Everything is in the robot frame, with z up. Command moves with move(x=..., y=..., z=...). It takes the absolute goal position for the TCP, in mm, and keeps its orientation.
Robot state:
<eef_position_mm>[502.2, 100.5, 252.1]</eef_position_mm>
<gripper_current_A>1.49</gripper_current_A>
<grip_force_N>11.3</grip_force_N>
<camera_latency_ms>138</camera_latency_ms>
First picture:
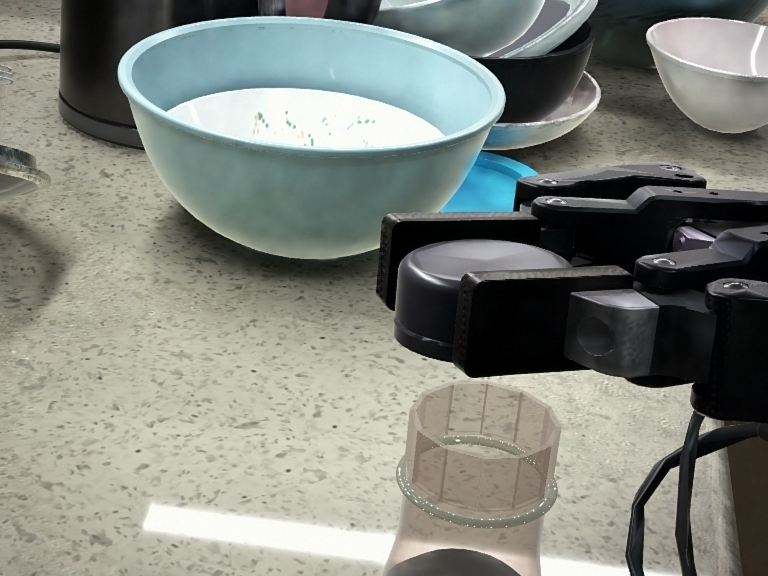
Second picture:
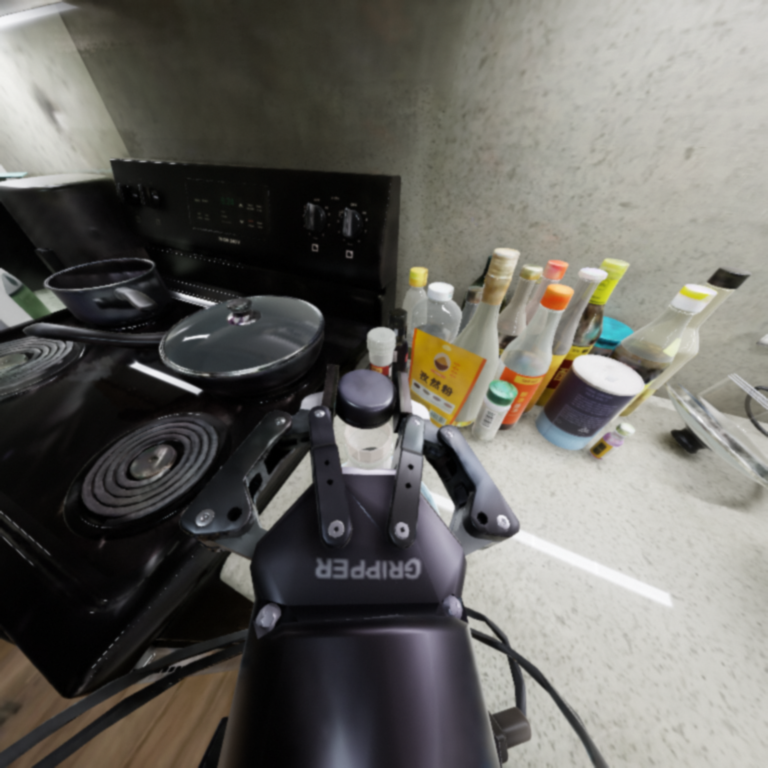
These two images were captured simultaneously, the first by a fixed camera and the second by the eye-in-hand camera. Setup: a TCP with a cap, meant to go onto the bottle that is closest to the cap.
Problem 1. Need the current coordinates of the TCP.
[502.2, 100.5, 252.1]

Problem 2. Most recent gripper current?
1.49 A
